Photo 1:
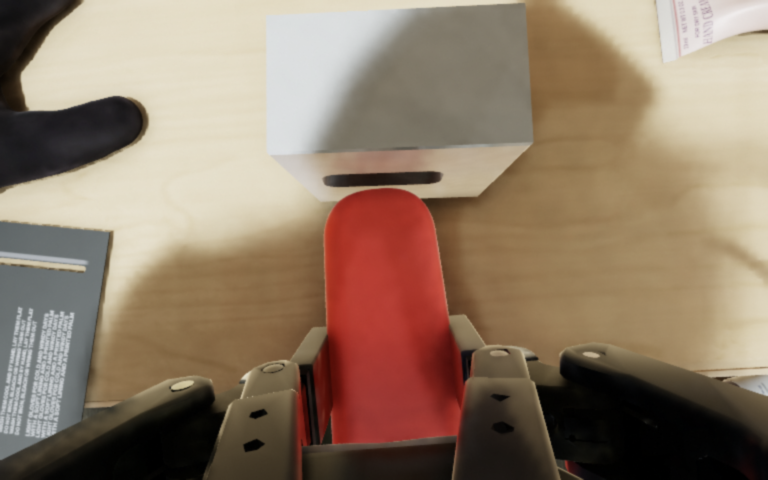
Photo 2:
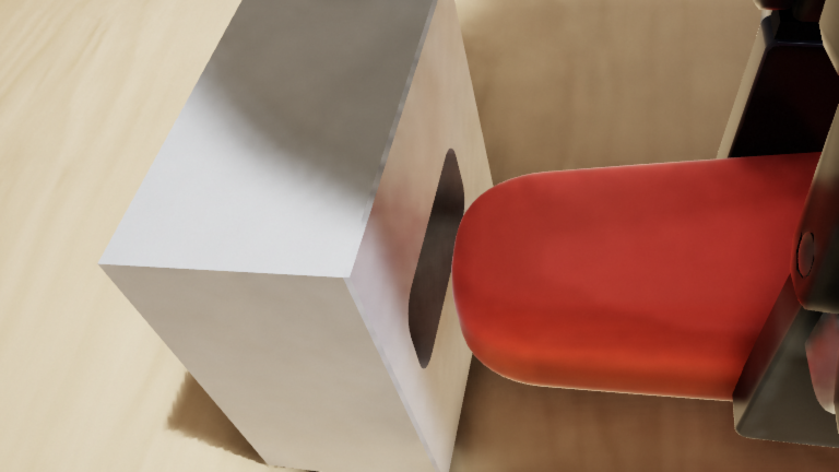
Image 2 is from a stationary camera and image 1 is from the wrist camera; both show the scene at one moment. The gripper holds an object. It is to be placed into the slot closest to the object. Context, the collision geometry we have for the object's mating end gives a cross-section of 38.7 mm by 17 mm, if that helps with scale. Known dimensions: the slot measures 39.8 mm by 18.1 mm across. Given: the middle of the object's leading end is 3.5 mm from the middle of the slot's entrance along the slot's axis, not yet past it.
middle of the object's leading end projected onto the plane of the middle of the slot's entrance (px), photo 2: (438, 272)
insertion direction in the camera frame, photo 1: [-0.03, -1.00, 0.08]
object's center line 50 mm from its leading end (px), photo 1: (389, 342)
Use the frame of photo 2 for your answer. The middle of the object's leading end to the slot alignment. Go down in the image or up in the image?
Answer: up
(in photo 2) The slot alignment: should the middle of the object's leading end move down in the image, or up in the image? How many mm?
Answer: up, 3.3 mm
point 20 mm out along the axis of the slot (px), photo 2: (553, 258)
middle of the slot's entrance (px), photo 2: (438, 253)
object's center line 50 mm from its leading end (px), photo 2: (766, 271)
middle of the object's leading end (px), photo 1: (375, 191)
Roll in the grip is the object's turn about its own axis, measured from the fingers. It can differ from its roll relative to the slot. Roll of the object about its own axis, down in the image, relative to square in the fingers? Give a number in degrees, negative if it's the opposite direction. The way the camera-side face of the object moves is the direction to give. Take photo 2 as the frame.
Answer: 1
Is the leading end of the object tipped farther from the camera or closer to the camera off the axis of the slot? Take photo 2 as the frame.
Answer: closer
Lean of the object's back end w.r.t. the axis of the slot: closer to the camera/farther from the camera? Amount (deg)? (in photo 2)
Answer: farther, 2°
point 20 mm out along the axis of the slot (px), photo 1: (383, 239)
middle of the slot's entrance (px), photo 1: (381, 179)
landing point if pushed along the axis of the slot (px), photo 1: (375, 181)
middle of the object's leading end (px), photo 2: (458, 273)
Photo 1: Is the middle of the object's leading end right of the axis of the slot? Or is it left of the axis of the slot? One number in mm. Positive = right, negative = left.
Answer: -2.2
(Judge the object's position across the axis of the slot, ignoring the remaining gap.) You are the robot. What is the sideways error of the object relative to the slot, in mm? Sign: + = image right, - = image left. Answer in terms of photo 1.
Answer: -2.2 mm
